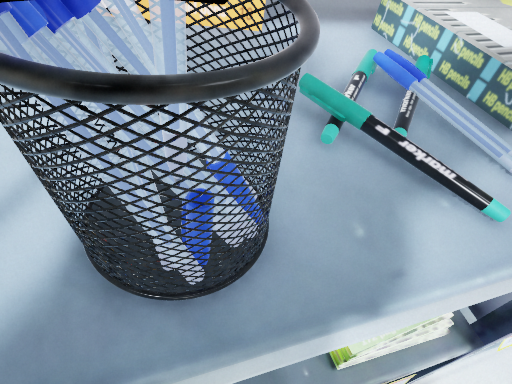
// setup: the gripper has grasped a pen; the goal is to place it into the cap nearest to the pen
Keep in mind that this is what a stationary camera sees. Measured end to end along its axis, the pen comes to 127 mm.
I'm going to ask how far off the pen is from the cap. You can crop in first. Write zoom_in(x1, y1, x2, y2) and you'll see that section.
zoom_in(130, 130, 230, 230)
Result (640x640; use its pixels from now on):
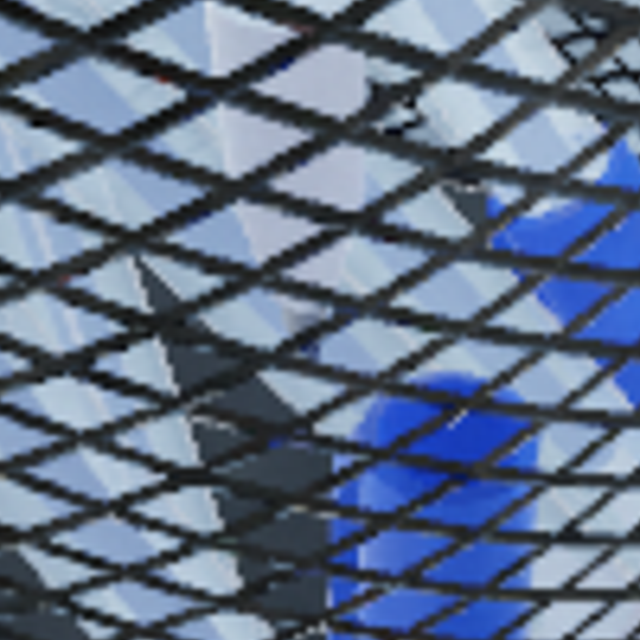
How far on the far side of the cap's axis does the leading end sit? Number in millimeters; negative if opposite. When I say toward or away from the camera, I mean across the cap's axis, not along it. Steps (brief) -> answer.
Leading end at [308, 371], cap at [450, 433]
Gap along the axis ≈ 1.2 mm
Pushed straight in, it lands at [309, 388]
Its miss has a component of 46.8 px farther from the camera
Scale that way ≈ 14.18 px/mm
Offset = 46.8 / 14.18 = 3.3 mm
=> 3.3
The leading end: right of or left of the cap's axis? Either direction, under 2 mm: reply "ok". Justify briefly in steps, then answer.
Leading end at [308, 371], cap at [450, 433]
Gap along the axis ≈ 1.2 mm
Pushed straight in, it lands at [309, 388]
Its miss has a component of 141.1 px left
Scale that way ≈ 19.56 px/mm
Offset = 141.1 / 19.56 = 7.2 mm
=> left
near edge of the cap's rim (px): [453, 489]
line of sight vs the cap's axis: 42 degrees
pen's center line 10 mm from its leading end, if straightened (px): [302, 230]
